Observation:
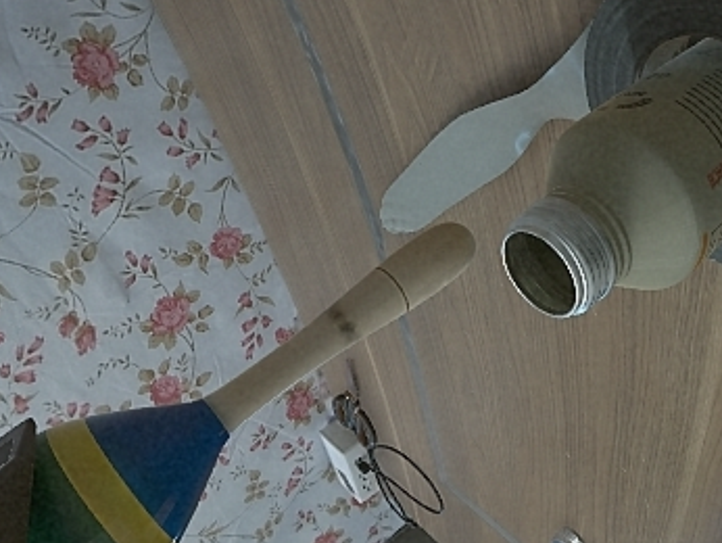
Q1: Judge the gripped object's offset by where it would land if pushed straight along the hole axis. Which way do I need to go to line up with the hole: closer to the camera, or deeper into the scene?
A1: Closer to the camera.
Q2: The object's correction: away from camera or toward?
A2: Toward the camera.
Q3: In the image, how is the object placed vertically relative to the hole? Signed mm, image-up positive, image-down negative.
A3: +23.1 mm
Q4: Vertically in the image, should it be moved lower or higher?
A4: Lower
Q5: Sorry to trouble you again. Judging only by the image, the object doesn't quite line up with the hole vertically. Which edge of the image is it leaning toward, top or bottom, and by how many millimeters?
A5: Top, 23.1 mm
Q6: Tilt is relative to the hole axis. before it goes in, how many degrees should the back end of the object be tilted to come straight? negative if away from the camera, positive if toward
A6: +4°
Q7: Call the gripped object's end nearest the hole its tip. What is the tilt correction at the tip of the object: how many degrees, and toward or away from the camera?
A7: 4° away from the camera
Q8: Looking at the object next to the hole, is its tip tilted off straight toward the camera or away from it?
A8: Its tip is tilted off toward the camera.
